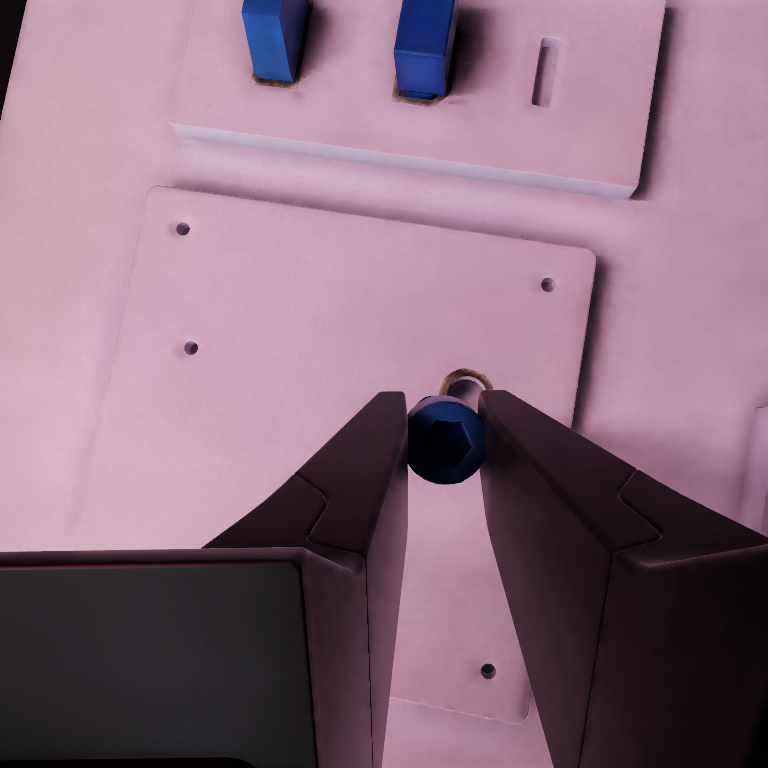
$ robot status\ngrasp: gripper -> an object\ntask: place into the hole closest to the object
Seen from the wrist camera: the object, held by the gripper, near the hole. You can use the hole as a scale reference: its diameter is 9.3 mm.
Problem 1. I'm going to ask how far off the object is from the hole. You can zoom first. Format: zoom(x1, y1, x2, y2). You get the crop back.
zoom(330, 340, 510, 520)
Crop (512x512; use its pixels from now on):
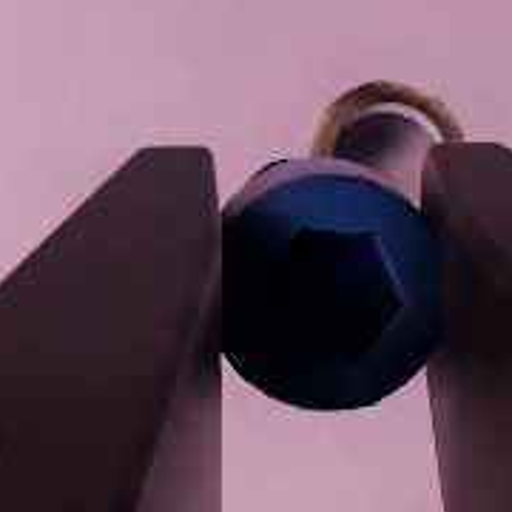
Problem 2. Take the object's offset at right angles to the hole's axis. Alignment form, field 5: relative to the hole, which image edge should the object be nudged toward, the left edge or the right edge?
Right edge
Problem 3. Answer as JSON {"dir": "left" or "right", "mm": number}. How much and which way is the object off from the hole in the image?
{"dir": "left", "mm": 7.3}
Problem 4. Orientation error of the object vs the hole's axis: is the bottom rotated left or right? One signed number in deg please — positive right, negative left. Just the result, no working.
-5
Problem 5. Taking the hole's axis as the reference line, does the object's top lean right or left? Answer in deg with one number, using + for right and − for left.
5
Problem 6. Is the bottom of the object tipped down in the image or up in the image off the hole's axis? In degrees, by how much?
Up, 11 degrees
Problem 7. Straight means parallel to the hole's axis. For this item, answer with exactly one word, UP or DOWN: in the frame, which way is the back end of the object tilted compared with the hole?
DOWN
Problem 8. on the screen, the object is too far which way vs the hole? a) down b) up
a
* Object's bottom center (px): (294, 218)
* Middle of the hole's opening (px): (389, 158)
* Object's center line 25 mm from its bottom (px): (324, 284)
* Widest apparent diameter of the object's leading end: 124 px
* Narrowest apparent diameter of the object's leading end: 121 px
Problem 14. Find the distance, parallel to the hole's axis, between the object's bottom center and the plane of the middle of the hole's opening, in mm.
Hard to tell from nearly end-on: probably 25 to 43 mm. A look from the side would help.
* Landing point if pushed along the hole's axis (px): (301, 238)
